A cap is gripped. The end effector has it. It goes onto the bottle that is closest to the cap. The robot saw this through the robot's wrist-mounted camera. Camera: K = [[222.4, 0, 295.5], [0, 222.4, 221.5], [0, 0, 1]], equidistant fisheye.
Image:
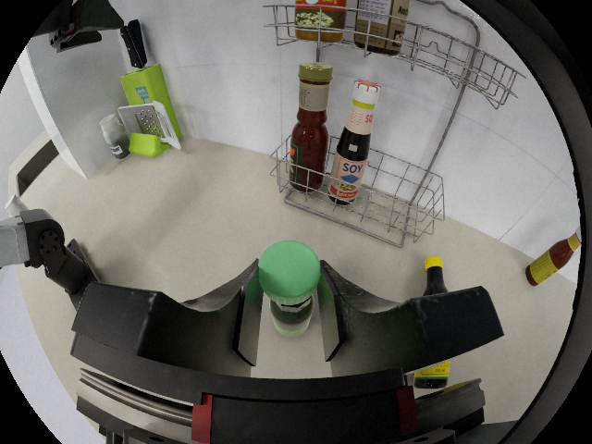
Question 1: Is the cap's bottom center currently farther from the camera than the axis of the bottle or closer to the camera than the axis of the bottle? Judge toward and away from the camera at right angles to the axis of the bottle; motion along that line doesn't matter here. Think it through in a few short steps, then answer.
Bottom at (289, 277), bottle at (292, 288)
Gap along the axis ≈ 25.5 mm
Pushed straight on, it lands at (289, 290)
Its miss has a component of 2.5 px closer to the camera
Scale that way ≈ 1.26 px/mm
Offset = 2.5 / 1.26 = 2.0 mm
Answer: closer
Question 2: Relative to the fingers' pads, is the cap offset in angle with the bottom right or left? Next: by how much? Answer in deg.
left, 1°
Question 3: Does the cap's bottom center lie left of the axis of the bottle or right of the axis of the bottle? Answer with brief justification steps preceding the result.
Bottom at (289, 277), bottle at (292, 288)
Gap along the axis ≈ 25.5 mm
Pushed straight on, it lands at (289, 290)
Its miss has a component of 3.0 px left
Scale that way ≈ 1.36 px/mm
Offset = 3.0 / 1.36 = 2.2 mm
Answer: left
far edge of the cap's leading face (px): (289, 252)
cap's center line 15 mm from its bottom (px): (289, 268)
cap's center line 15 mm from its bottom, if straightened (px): (288, 267)
